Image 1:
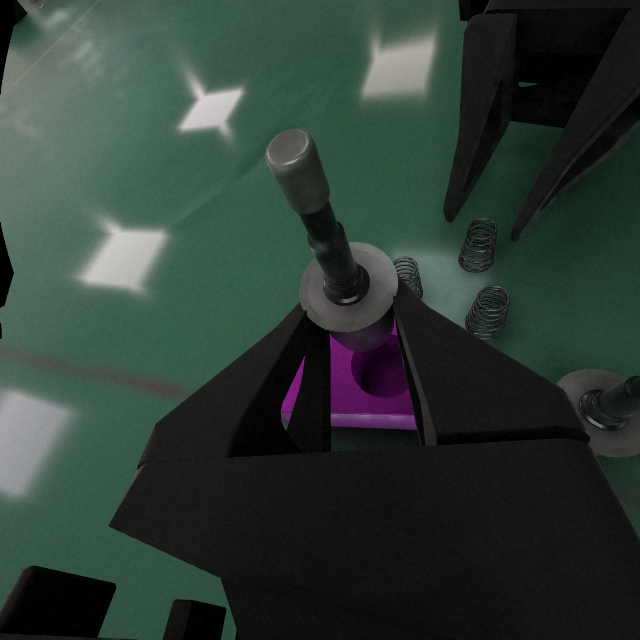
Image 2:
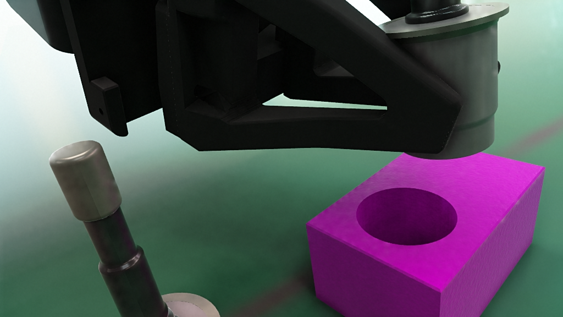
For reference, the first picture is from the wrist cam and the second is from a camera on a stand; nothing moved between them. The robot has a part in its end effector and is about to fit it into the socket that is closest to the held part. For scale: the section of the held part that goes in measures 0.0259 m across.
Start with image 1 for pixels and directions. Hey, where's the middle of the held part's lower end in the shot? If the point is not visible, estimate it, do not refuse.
[362, 322]

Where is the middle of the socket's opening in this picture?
[384, 364]

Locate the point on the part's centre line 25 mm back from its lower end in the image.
[351, 295]

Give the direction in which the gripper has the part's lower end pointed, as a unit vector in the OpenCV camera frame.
[0.26, 0.36, 0.89]

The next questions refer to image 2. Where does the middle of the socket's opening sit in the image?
[404, 213]

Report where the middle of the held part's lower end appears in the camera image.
[444, 140]

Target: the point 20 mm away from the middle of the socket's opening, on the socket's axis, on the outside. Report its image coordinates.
[404, 156]

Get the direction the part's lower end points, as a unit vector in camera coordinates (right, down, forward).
[0.22, 0.90, 0.39]

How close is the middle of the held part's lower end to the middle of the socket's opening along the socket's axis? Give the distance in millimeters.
24.7 mm

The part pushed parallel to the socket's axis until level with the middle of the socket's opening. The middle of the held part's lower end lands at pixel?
[440, 213]

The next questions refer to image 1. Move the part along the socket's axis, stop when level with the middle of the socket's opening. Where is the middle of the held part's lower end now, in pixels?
[371, 346]

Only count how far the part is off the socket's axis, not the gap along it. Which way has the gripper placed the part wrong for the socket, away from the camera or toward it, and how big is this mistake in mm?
Away from the camera, 9.8 mm.

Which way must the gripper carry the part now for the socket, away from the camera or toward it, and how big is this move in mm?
Toward the camera, 9.8 mm.

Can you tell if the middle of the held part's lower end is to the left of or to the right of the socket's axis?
Left

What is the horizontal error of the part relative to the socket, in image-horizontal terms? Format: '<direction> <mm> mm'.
left 3.1 mm

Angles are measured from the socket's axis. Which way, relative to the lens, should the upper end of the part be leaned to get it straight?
Away from the lens

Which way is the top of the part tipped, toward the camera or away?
toward
